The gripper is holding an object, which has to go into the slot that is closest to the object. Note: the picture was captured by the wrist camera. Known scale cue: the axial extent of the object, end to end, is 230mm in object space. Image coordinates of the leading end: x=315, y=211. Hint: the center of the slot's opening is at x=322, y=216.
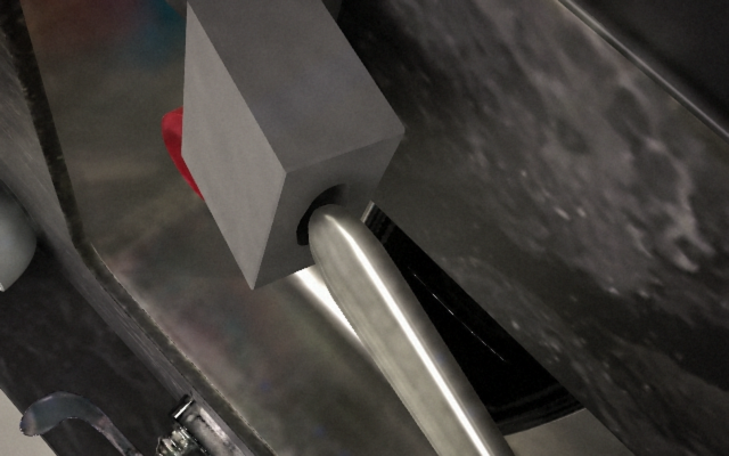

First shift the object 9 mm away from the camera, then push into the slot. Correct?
Not yet. Tilt the object's back end 3° left and 2° towards the camera, pivoting on its leading end. Then make that move, and slide it straight in.

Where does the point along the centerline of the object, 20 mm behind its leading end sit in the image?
x=378, y=306

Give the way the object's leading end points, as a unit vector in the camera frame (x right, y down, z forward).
[-0.54, -0.80, 0.27]

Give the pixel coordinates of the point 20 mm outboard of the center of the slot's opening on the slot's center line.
x=375, y=308

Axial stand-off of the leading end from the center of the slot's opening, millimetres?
2 mm

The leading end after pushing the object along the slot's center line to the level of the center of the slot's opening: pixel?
x=310, y=203

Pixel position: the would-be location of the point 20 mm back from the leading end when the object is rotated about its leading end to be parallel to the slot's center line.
x=372, y=309

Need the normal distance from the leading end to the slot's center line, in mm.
9 mm
